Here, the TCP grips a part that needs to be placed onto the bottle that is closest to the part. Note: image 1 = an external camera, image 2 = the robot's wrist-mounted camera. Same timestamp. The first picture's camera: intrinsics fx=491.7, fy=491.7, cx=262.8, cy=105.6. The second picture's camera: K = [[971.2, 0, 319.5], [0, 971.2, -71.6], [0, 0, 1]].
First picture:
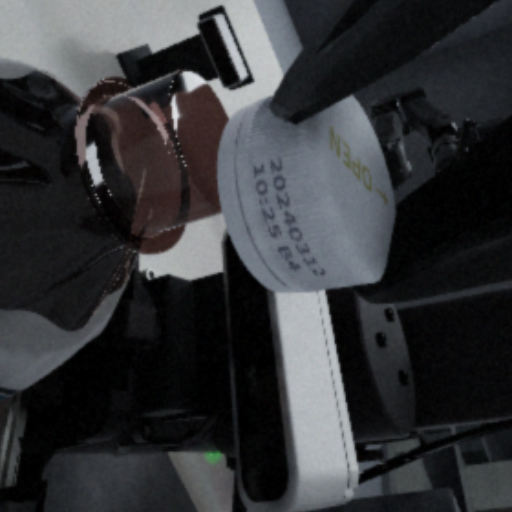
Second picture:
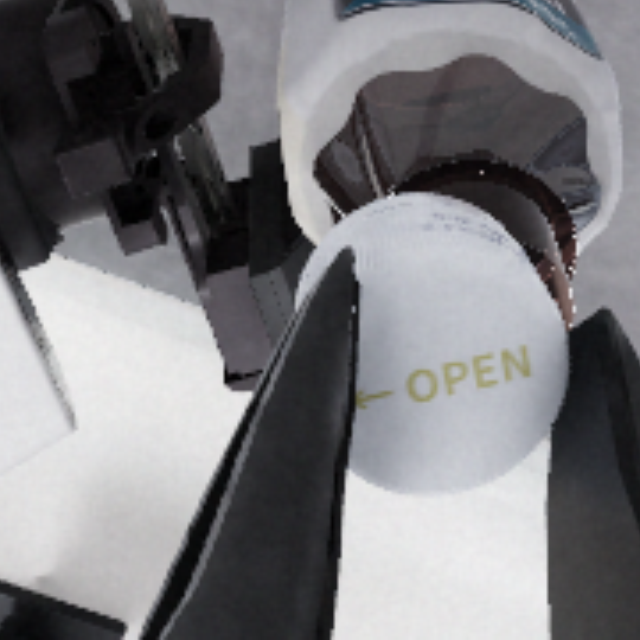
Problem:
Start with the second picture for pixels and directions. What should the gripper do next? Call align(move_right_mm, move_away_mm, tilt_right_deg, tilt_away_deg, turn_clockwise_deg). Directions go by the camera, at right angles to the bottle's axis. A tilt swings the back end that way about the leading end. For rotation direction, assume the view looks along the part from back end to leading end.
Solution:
align(8.5, 8.3, -8, 9, 0)
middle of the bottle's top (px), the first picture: (210, 138)
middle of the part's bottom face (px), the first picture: (273, 194)
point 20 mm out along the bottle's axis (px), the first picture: (324, 98)
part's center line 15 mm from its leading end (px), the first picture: (360, 174)
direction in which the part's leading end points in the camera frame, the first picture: [-0.84, 0.29, 0.47]
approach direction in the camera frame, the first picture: [-0.91, 0.33, 0.27]
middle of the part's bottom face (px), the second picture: (414, 307)
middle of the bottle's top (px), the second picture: (482, 315)
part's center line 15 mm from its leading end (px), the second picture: (439, 377)
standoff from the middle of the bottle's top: 7 mm
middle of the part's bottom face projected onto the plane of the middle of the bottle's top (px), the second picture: (410, 271)
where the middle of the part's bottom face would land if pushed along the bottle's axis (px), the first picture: (235, 206)
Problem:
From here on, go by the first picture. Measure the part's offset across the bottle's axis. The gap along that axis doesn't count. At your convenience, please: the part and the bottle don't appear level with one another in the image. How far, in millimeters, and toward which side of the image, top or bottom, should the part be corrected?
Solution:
Toward the top, 12 mm
